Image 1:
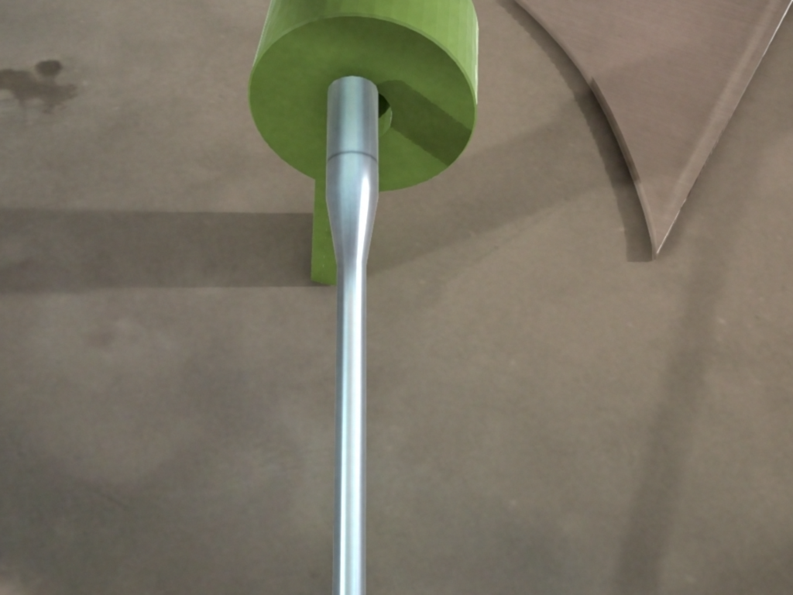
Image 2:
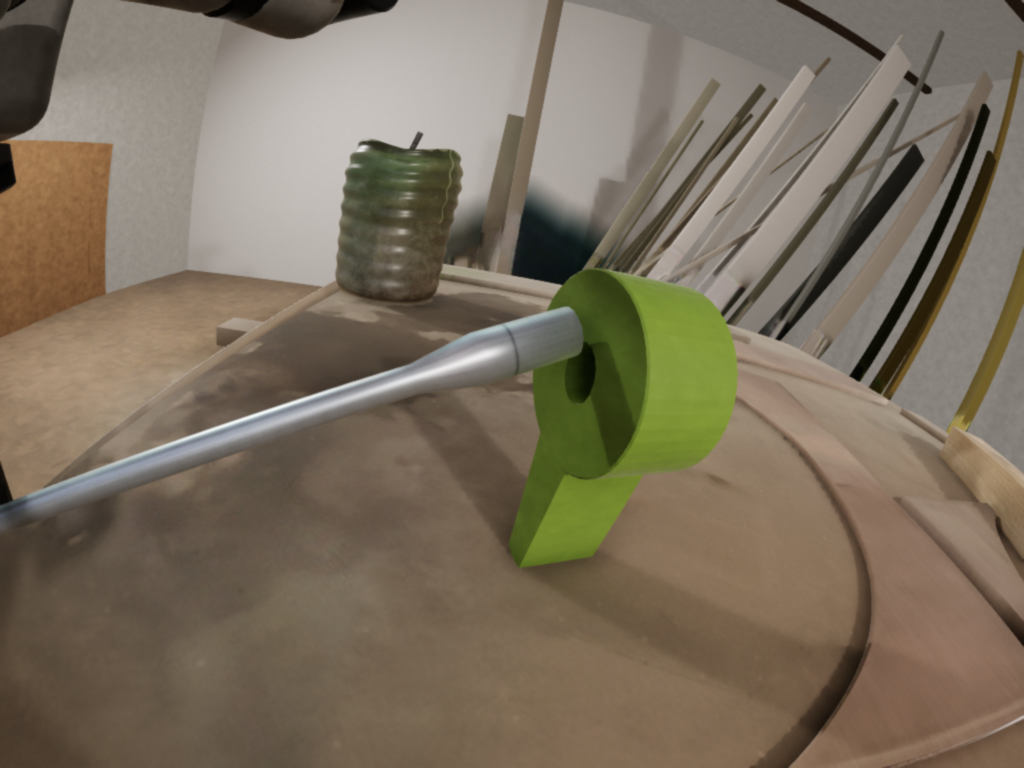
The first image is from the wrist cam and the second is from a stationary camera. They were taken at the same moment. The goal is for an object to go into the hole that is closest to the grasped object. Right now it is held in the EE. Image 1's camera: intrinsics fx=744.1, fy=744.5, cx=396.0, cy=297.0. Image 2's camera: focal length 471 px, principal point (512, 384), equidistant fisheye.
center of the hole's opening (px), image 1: (362, 114)
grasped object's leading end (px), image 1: (352, 91)
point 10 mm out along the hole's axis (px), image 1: (358, 139)
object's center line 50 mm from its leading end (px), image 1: (350, 275)
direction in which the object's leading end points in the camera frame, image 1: [0.00, -0.97, 0.24]
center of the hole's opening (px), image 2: (579, 373)
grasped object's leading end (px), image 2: (571, 331)
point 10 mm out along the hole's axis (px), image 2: (550, 371)
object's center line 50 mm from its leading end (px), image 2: (407, 385)
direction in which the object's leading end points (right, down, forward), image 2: [0.89, -0.32, 0.34]
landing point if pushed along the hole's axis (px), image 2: (585, 332)
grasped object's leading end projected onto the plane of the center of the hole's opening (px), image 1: (354, 78)
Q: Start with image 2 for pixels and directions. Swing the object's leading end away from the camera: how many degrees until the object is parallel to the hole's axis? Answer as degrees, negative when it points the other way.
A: 1
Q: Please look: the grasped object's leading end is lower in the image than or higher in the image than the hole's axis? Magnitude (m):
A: higher, 0.0123 m
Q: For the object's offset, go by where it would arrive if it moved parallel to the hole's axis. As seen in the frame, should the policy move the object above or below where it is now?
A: Below
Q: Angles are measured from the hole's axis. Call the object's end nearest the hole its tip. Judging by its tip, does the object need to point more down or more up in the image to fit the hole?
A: down
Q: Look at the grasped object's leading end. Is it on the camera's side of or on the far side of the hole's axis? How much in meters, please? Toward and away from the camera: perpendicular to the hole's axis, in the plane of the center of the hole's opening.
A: camera's side, 0.0017 m
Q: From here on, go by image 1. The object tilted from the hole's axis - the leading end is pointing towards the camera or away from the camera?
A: towards
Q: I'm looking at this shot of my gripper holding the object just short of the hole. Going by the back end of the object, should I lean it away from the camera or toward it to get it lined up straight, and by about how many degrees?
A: Toward the camera, 20°
